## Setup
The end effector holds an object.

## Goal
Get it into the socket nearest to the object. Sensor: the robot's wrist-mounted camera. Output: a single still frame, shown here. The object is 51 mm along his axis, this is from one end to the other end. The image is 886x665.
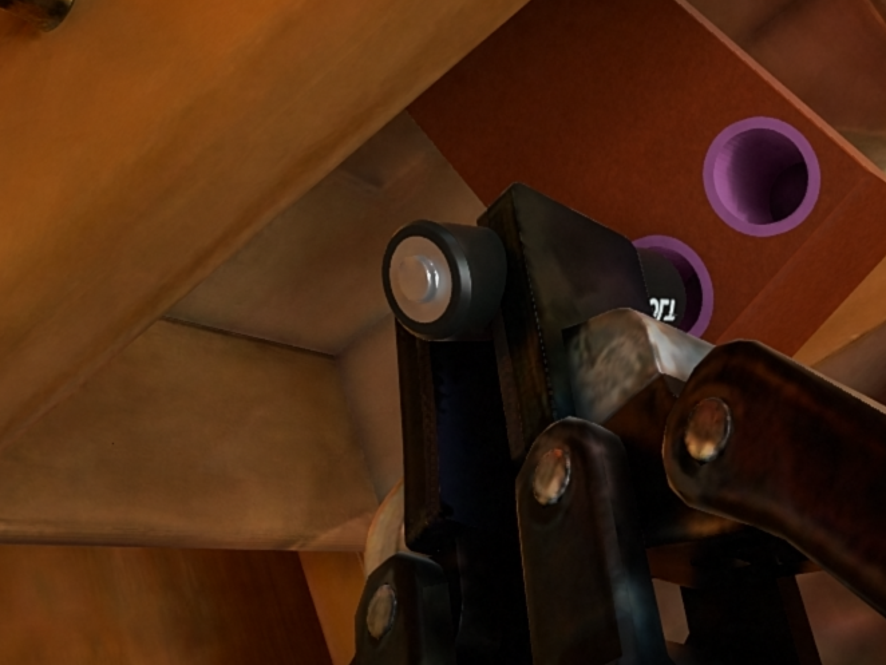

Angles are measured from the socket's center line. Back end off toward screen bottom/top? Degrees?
Toward screen bottom, 7°

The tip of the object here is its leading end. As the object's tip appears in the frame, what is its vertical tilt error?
Tip tilted up

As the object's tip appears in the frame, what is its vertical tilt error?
Tip tilted up
